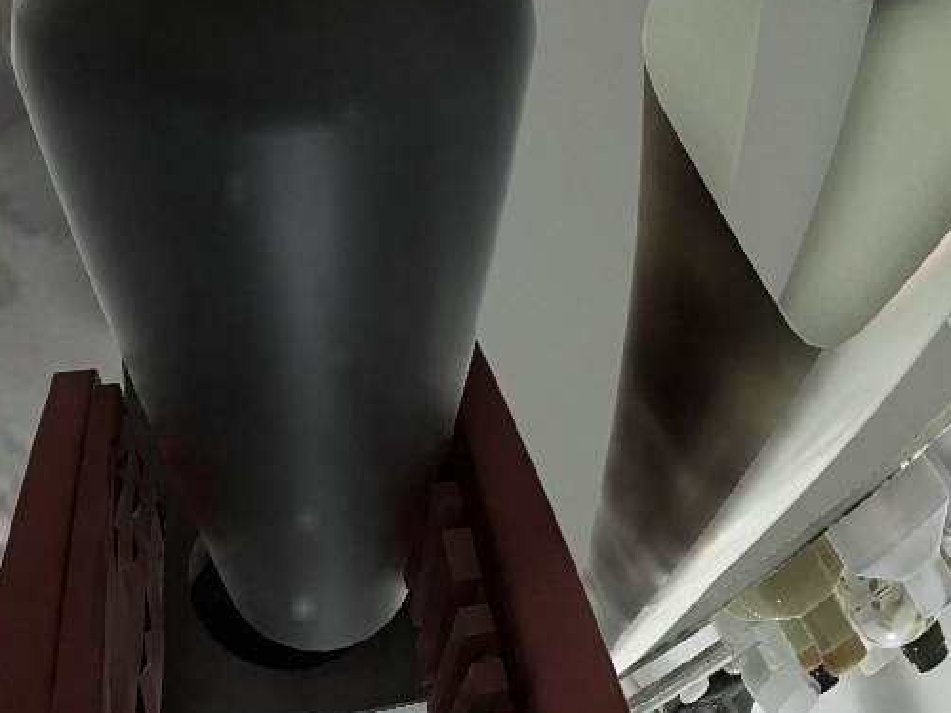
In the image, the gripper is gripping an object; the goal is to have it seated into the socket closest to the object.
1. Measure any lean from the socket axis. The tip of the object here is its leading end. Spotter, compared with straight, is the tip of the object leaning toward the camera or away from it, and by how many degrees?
Away from the camera, 7.9°
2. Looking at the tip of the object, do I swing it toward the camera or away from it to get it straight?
Toward
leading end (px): (319, 562)
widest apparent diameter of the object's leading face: 186 px
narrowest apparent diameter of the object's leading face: 172 px
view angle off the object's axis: 19.8 degrees
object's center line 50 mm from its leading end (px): (298, 286)
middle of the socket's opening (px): (285, 577)
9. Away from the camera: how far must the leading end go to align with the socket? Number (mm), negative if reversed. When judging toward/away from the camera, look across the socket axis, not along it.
-1
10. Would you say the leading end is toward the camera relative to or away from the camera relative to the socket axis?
away
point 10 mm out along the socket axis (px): (296, 544)
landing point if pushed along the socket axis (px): (312, 576)
